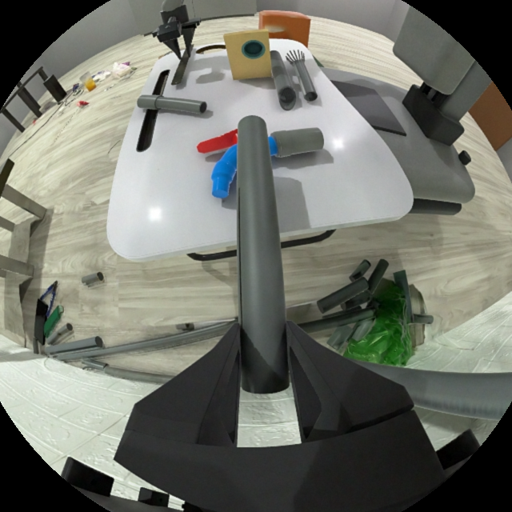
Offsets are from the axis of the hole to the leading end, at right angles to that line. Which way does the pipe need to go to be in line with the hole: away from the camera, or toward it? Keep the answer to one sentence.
It needs to go toward the camera.
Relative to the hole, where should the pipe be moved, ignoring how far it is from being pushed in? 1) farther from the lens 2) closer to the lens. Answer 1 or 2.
2
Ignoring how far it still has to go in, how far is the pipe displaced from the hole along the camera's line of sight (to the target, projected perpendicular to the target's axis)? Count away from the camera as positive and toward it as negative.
+9.8 mm
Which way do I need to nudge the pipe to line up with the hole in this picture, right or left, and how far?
Right, 4.6 mm
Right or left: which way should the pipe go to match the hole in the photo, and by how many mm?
Right, 4.6 mm
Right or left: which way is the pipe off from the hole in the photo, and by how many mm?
Left, 4.6 mm
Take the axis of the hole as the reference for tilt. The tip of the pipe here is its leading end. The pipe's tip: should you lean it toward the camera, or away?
toward
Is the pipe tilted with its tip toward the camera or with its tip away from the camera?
It's tilted 5° with its tip away from the camera.
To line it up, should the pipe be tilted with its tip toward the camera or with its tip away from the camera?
Tilt it 5° with its tip toward the camera.
